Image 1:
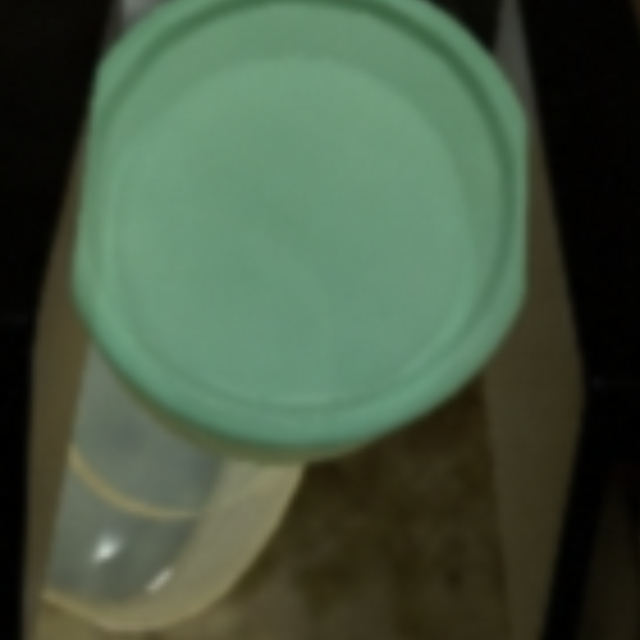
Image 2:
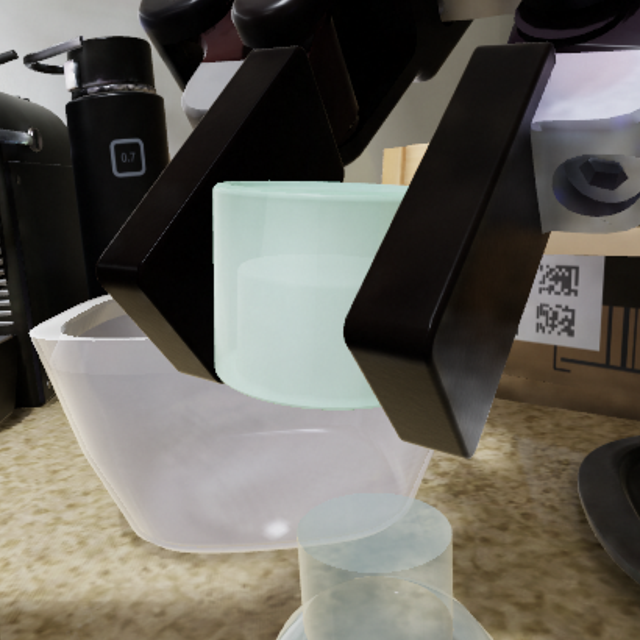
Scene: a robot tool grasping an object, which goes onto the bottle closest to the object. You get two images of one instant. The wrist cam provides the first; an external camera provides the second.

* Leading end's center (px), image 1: [282, 260]
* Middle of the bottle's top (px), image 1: [191, 373]
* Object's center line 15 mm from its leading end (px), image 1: [296, 213]
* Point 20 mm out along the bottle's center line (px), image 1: [227, 337]
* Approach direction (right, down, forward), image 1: [-0.23, 0.35, 0.91]
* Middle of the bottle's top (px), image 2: [373, 528]
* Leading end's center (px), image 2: [323, 371]
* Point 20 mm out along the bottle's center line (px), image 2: [365, 373]
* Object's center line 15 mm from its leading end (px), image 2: [329, 238]
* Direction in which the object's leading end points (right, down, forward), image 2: [-0.03, 0.96, 0.27]
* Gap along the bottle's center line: 2.13 cm
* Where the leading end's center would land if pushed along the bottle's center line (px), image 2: [333, 540]
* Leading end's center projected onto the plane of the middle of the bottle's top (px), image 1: [236, 310]

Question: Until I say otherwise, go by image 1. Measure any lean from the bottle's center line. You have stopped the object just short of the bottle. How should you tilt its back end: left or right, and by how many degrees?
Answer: Right, 6°

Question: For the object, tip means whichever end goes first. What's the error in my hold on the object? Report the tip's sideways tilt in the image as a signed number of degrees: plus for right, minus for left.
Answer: 6°

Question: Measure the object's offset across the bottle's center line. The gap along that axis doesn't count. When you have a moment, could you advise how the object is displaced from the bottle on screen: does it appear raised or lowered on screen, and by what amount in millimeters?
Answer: Raised, 4.7 mm

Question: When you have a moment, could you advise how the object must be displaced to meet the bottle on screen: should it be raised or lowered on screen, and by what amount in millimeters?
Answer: Lowered, 4.7 mm
